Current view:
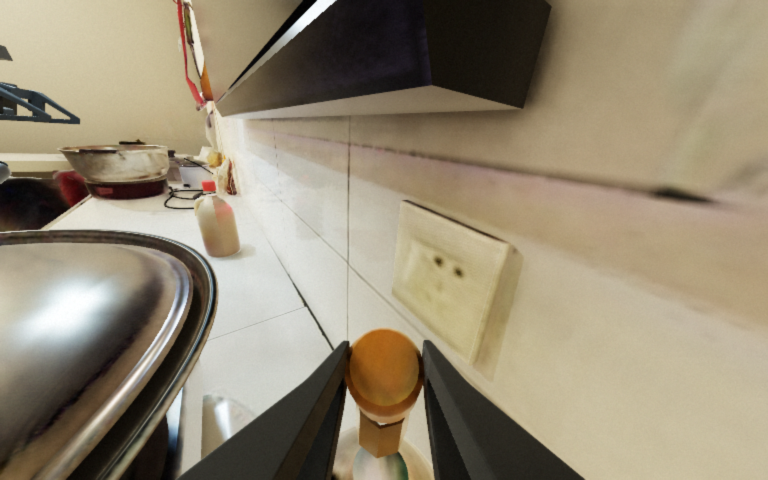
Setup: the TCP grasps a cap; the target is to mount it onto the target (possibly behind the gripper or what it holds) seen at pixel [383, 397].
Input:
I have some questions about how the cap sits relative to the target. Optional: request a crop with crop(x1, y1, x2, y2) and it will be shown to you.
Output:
crop(280, 280, 460, 460)
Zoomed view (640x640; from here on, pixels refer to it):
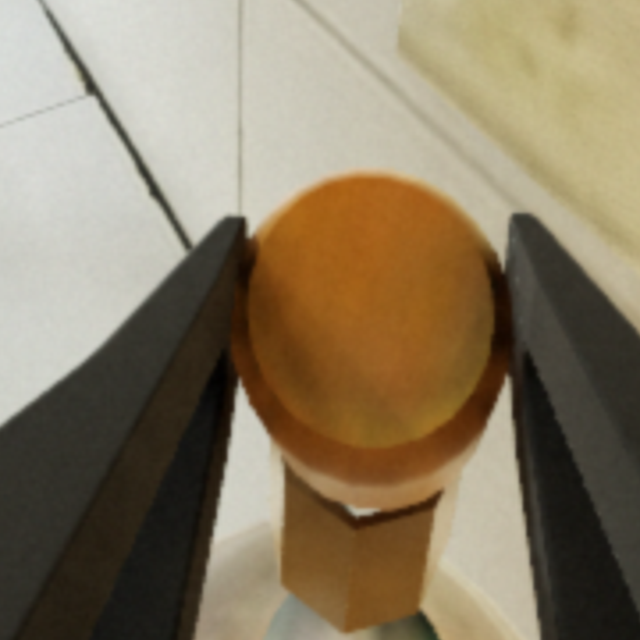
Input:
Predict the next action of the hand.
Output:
Tilt the cap's tail end 23° to the far side, pivoting on its bottom. Move the cap 0.0017 m to the near side. Then slide it straight on.
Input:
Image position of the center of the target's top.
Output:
(368, 416)
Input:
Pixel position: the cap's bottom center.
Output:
(375, 359)
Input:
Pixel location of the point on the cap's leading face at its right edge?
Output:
(495, 378)
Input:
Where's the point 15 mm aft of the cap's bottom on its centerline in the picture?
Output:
(379, 331)
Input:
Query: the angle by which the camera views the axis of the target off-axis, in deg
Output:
32°
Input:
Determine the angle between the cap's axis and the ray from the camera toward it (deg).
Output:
12°
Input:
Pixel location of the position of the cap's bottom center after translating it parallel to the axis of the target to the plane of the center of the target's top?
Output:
(370, 404)
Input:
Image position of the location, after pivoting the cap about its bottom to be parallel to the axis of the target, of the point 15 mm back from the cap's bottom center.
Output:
(383, 285)
